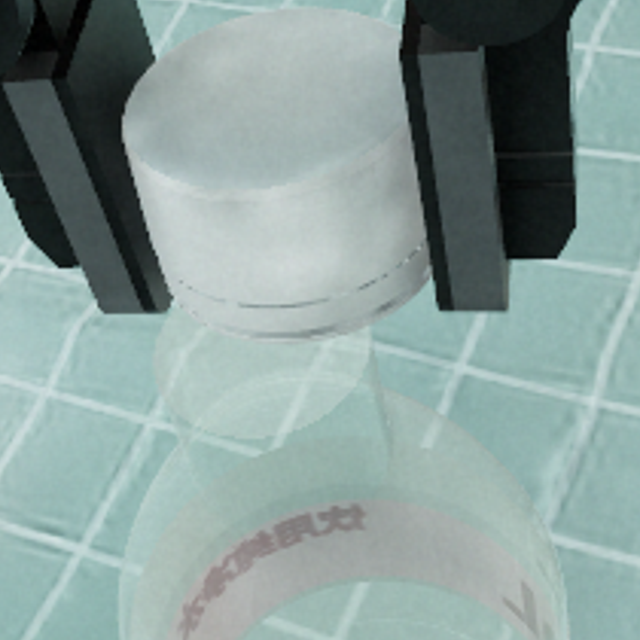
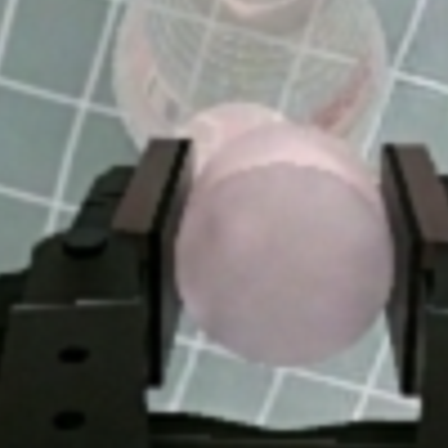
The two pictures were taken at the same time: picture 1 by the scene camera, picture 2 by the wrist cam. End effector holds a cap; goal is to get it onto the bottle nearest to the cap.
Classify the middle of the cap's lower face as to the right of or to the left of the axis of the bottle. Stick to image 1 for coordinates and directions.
right
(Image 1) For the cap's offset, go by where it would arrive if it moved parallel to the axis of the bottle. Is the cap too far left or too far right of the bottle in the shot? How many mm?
Right, 7.7 mm
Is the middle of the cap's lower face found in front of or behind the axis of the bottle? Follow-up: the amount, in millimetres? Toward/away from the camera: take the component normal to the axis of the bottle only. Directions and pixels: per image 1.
2.3 mm in front
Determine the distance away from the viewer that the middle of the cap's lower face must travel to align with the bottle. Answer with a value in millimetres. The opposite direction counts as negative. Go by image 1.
2.3
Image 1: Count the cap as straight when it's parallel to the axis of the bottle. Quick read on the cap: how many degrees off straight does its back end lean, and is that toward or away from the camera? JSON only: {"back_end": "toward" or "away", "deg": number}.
{"back_end": "away", "deg": 6}
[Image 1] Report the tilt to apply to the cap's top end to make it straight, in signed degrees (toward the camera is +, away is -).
+6°
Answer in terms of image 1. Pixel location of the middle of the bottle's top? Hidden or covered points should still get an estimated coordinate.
(259, 346)
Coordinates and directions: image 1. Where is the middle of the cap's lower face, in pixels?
(302, 243)
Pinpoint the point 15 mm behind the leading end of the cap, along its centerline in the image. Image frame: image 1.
(278, 135)
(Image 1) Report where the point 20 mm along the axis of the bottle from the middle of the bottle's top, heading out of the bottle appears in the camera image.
(226, 235)
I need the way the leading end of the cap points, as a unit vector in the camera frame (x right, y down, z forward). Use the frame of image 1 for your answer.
[0.26, 0.75, 0.61]
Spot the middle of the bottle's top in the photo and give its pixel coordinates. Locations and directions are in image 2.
(239, 172)
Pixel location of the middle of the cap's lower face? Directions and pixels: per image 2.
(285, 216)
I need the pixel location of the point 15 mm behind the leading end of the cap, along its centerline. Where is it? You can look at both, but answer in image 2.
(284, 251)
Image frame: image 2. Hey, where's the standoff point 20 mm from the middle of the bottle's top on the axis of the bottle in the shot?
(234, 222)
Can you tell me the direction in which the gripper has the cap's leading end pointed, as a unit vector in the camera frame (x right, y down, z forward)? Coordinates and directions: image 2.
[0.02, -0.17, 0.99]
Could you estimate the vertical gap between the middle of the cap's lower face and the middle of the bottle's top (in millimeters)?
18.2
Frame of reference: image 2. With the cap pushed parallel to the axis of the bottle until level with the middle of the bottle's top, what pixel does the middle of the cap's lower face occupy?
(285, 171)
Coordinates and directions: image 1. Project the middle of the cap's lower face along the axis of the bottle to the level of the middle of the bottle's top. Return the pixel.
(327, 345)
